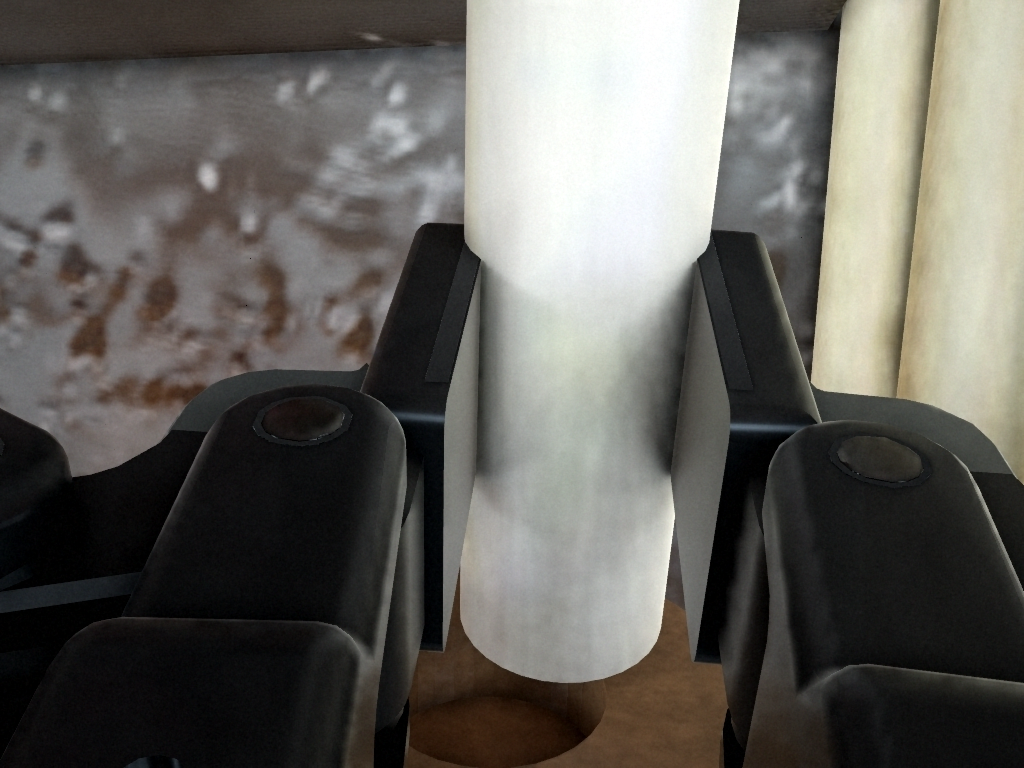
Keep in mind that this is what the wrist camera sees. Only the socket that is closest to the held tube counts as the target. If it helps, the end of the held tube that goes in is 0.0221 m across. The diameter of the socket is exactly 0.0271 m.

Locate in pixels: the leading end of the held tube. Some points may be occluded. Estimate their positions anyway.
(560, 614)
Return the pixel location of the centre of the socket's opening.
(491, 688)
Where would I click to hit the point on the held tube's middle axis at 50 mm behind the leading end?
(589, 175)
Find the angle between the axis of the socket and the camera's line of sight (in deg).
53 degrees
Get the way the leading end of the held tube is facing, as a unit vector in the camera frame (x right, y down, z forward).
[-0.03, 0.88, 0.47]
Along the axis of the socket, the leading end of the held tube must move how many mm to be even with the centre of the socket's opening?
12.7 mm
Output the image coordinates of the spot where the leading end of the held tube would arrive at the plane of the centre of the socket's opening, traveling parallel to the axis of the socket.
(555, 709)
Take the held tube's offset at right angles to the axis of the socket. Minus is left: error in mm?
7.5 mm
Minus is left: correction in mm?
-7.5 mm
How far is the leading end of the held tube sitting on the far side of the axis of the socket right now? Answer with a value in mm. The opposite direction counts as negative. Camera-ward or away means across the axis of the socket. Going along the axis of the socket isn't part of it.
-3.2
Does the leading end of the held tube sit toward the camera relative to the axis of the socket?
Yes
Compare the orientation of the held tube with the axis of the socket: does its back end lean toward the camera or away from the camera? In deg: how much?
Toward, 7 degrees
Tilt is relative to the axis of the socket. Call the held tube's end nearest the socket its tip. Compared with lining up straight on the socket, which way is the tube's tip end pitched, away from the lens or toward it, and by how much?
Away from the lens, 7°
